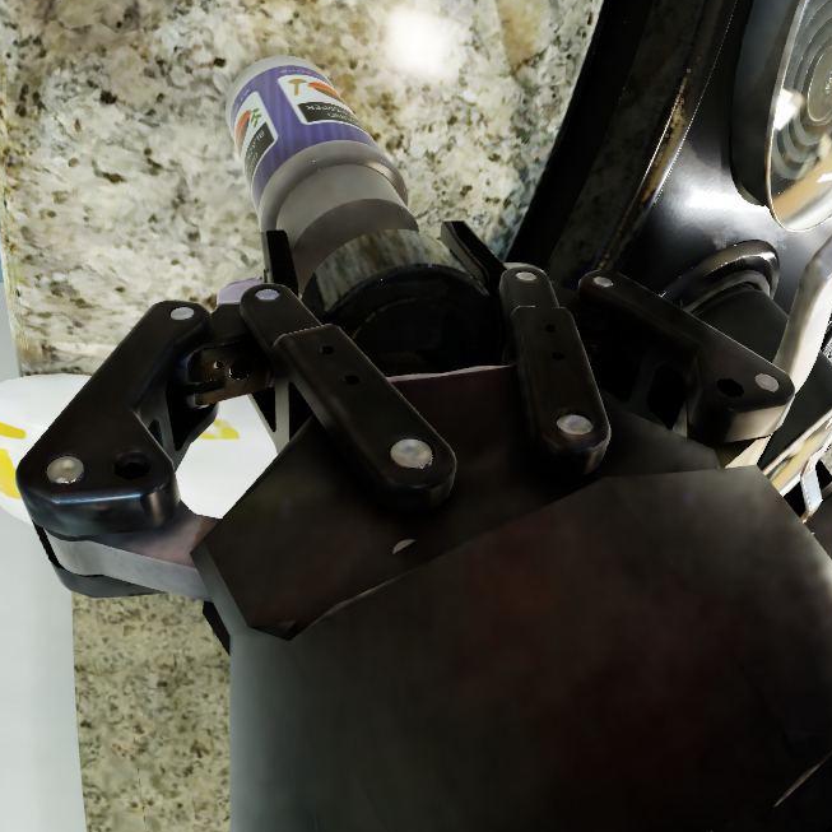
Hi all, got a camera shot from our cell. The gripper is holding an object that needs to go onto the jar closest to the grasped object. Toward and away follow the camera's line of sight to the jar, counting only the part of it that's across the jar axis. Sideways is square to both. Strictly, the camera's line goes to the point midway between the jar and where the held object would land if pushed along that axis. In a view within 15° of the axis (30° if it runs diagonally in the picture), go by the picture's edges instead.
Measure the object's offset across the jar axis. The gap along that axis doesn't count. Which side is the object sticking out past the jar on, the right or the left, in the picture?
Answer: right
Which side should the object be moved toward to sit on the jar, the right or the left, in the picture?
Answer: left
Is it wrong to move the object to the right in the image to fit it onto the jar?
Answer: Yes
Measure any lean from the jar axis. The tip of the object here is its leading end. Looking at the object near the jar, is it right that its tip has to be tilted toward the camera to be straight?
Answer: Yes
